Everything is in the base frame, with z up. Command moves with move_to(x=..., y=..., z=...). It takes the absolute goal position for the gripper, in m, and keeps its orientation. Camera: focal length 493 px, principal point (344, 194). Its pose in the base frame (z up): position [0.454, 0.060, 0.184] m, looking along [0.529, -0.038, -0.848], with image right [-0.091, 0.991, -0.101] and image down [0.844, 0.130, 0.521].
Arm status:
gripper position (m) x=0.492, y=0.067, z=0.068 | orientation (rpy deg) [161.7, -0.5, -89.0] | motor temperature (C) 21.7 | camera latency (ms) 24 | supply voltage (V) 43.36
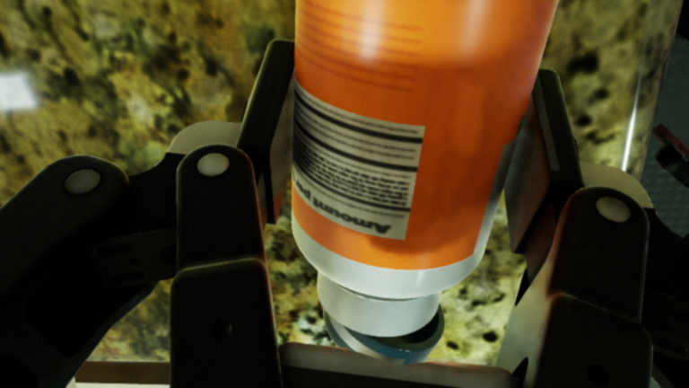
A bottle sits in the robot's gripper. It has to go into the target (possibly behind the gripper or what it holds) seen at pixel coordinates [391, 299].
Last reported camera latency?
24 ms
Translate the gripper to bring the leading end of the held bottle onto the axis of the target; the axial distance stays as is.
move_to(x=0.495, y=0.078, z=0.050)
